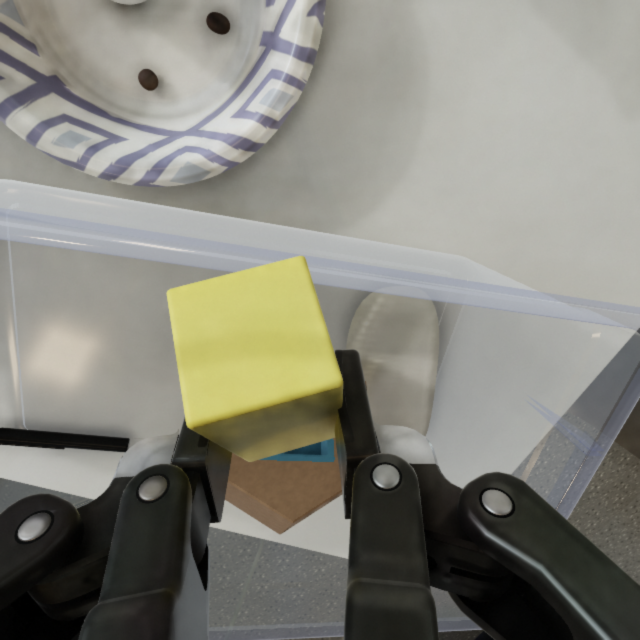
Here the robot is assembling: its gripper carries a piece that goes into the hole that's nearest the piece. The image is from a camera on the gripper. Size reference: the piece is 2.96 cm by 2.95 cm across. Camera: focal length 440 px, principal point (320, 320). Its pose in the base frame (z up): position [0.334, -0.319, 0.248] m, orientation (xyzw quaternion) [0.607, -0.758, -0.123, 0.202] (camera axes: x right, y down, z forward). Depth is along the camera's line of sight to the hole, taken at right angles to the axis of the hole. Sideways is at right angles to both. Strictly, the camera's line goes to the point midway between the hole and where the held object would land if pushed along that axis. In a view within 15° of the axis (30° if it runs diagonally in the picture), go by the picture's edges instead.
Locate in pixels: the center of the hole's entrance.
(292, 419)
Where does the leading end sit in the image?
(284, 403)
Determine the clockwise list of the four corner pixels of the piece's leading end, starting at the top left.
(230, 372), (316, 349), (341, 436), (248, 463)
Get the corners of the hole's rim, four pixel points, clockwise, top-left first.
(258, 384), (324, 389), (328, 455), (256, 453)
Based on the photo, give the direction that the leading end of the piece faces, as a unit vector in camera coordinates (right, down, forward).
[0.04, 0.40, 0.92]
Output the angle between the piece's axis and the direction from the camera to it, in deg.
14°
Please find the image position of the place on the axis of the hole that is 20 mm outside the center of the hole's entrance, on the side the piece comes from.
(300, 403)
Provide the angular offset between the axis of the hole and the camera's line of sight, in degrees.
23°
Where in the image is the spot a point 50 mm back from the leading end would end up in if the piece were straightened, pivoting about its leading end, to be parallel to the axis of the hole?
(322, 318)
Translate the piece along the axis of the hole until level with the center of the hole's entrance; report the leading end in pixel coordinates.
(255, 468)
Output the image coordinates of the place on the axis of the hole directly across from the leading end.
(333, 341)
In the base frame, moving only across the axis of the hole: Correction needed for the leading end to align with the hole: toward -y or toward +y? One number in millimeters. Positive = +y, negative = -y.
-21.1
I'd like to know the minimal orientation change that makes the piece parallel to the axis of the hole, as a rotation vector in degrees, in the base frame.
[11, 6, -14]
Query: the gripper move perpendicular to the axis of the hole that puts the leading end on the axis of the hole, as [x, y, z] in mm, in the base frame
[5.6, -21.1, -21.0]
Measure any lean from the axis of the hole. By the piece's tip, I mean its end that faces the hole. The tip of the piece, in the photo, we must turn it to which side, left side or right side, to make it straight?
left
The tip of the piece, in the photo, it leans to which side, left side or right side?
right
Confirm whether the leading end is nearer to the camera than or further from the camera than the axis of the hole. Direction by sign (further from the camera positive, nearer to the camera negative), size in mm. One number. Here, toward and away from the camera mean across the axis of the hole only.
-29.8
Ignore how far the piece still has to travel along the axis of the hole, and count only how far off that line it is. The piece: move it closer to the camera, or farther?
Farther
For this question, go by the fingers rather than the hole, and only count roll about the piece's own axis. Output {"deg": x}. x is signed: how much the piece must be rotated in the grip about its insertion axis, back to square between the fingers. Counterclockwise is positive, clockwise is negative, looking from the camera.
{"deg": -13}
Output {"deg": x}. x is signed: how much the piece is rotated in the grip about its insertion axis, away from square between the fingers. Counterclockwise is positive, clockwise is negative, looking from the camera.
{"deg": 13}
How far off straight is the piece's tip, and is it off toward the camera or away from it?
16°, away from the camera
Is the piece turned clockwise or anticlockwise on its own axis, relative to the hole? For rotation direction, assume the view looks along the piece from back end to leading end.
Anticlockwise
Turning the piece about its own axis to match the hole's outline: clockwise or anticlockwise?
Clockwise
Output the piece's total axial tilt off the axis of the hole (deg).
19°
